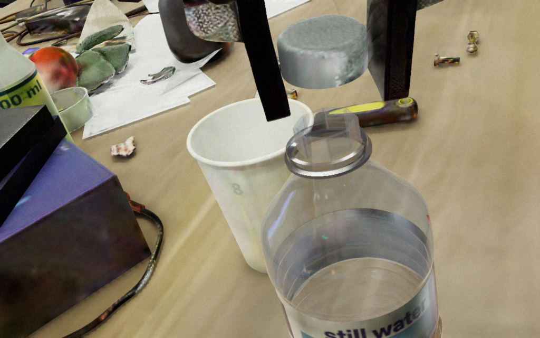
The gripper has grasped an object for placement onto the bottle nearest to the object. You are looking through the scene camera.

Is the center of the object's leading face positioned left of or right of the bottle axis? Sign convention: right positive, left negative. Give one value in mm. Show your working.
Lower end at [324, 66], bottle at [324, 122]
Gap along the axis ≈ 21.9 mm
Pushed straight on, it lands at [335, 129]
Its miss has a component of 9.3 px right
Scale that way ≈ 3.14 px/mm
Offset = 9.3 / 3.14 = 3.0 mm
Answer: 3.0

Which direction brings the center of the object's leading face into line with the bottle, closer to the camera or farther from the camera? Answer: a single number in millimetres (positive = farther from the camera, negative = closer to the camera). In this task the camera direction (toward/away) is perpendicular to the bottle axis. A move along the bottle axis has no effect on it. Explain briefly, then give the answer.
Lower end at [324, 66], bottle at [324, 122]
Gap along the axis ≈ 21.9 mm
Pushed straight on, it lands at [335, 129]
Its miss has a component of 9.1 px closer to the camera
Scale that way ≈ 1.56 px/mm
Offset = 9.1 / 1.56 = 5.8 mm
Answer: 5.8

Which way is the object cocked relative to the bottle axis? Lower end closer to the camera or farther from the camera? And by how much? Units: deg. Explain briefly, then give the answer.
If it were straight, the object would be seen about 66° from end-on
It's seen about 62° from end-on
Its back end leans 66 - 62 = 4° closer to the camera, so its lower end points farther from the camera
Answer: farther, 4°

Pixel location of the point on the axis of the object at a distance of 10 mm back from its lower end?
[320, 35]

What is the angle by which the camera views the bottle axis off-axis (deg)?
61°

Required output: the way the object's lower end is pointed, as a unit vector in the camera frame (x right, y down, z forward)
[0.17, 0.78, 0.60]
